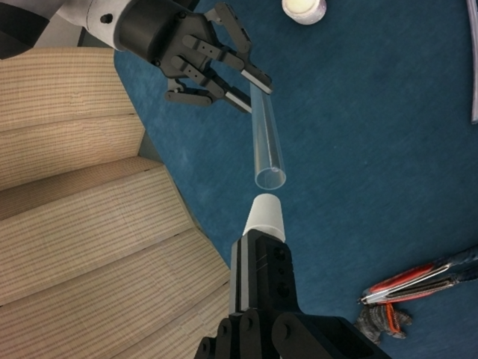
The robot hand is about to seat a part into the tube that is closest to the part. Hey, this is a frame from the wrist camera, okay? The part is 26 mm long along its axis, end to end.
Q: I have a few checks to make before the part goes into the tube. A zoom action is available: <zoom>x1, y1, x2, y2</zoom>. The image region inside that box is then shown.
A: <zoom>190, 120, 320, 250</zoom>
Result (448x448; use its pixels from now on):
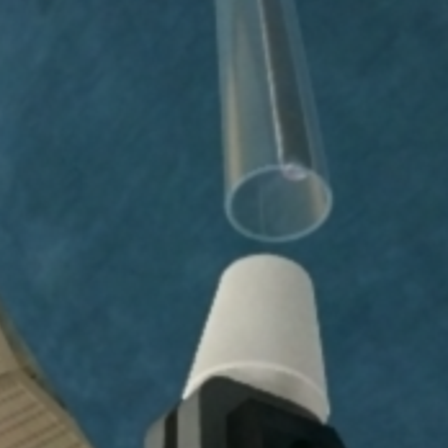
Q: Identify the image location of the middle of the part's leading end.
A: (266, 286)
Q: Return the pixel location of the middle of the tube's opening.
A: (279, 206)
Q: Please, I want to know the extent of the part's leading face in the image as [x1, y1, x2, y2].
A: [220, 251, 313, 318]
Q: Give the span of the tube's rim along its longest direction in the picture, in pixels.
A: 95 px
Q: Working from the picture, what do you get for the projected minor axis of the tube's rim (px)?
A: 68 px
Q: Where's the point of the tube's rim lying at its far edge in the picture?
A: (282, 239)
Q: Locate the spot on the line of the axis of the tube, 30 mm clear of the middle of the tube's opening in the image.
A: (291, 329)
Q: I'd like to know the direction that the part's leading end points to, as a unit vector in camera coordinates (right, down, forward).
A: [0.15, -0.62, 0.77]
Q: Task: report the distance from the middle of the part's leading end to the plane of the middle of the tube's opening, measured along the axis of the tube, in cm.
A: 2.7 cm
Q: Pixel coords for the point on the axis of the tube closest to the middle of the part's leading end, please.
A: (290, 317)
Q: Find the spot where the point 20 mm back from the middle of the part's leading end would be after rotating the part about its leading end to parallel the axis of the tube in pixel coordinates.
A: (274, 388)
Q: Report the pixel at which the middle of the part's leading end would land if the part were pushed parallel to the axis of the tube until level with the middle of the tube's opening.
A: (257, 173)
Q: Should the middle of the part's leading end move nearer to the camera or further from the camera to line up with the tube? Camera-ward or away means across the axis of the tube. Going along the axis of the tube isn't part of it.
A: further
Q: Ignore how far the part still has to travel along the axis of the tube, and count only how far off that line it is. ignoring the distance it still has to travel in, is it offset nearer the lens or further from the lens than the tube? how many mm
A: nearer the lens, 9 mm
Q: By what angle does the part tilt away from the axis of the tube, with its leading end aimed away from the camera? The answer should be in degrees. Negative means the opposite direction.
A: 6
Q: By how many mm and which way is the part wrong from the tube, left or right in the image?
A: 4 mm left
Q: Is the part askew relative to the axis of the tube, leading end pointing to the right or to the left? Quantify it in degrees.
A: right, 6°
